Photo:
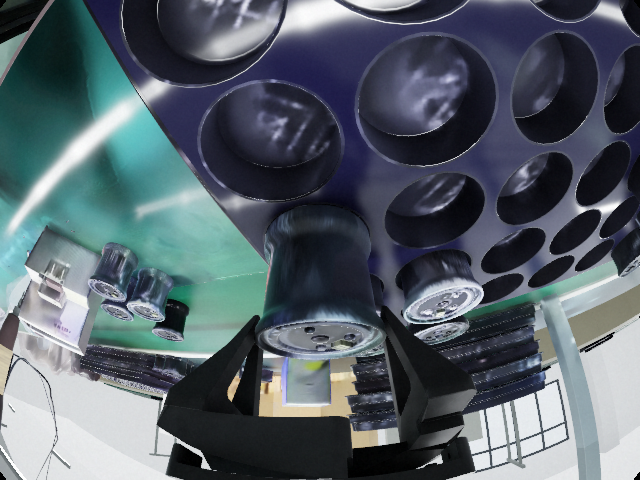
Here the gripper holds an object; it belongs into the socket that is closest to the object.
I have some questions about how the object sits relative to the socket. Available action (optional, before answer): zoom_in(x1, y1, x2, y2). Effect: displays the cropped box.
zoom_in(170, 150, 420, 400)
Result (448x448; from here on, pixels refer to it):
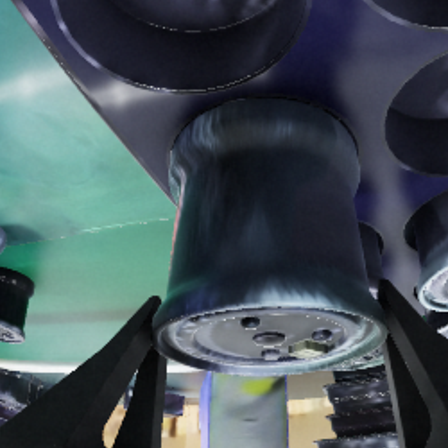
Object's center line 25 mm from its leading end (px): (265, 218)
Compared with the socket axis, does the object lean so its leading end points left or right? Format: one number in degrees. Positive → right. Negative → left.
-1
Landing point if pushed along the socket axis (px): (263, 158)
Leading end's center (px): (264, 163)
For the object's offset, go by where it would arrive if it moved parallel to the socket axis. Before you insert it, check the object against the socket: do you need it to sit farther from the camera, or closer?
Farther
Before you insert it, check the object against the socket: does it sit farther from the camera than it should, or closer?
Closer
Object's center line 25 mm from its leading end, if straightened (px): (264, 218)
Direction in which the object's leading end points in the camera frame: [-0.03, -0.77, 0.63]
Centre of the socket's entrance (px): (264, 164)
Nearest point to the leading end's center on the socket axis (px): (264, 168)
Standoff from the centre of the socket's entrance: 2.4 mm
